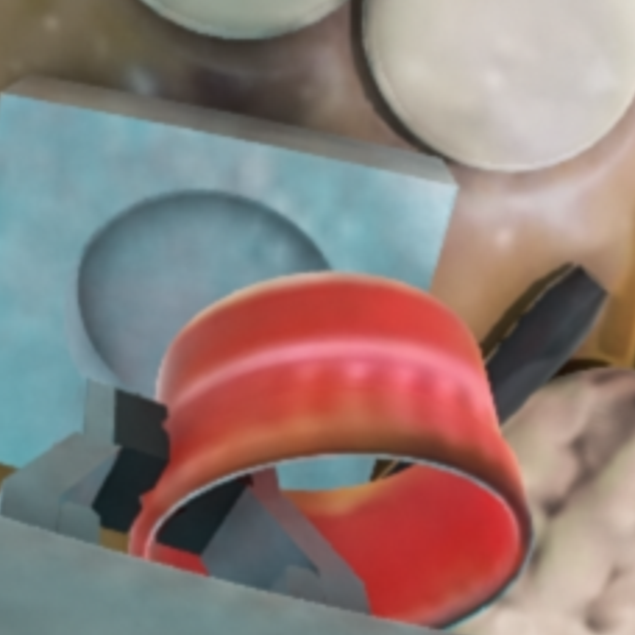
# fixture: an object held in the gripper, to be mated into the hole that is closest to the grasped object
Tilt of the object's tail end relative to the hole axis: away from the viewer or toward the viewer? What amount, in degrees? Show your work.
Leading end at (321, 396)
30 mm back along its center line: (329, 521)
If it were straight, that would be at (323, 482)
The difference has a component of 44.1 px away from the viewer
At about 4.66 px/mm, that's 44.1 / 4.66 = 9.5 mm
Its tail end leans asin(9.5 / 30) = 18° that way, so its leading end points toward the viewer
=> 18 deg away
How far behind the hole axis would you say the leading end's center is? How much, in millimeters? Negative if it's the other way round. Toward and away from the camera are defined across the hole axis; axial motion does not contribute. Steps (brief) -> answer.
Leading end at (321, 396), hole at (201, 326)
Gap along the axis ≈ 41.9 mm
Pushed straight in, it lands at (318, 311)
Its miss has a component of 27.0 px toward the viewer
Scale that way ≈ 3.76 px/mm
Offset = 27.0 / 3.76 = 7.2 mm
=> -7.2
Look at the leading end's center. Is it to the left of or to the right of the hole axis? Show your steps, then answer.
Leading end at (321, 396), hole at (201, 326)
Gap along the axis ≈ 41.9 mm
Pushed straight in, it lands at (318, 311)
Its miss has a component of 114.9 px to the right
Scale that way ≈ 4.14 px/mm
Offset = 114.9 / 4.14 = 27.8 mm
=> right
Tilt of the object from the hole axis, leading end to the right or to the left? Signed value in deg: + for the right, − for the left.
-5
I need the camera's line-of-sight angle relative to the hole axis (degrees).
26
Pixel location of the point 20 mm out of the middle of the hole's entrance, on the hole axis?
(192, 363)
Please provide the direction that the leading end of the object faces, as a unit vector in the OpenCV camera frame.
[0.04, -0.62, 0.78]
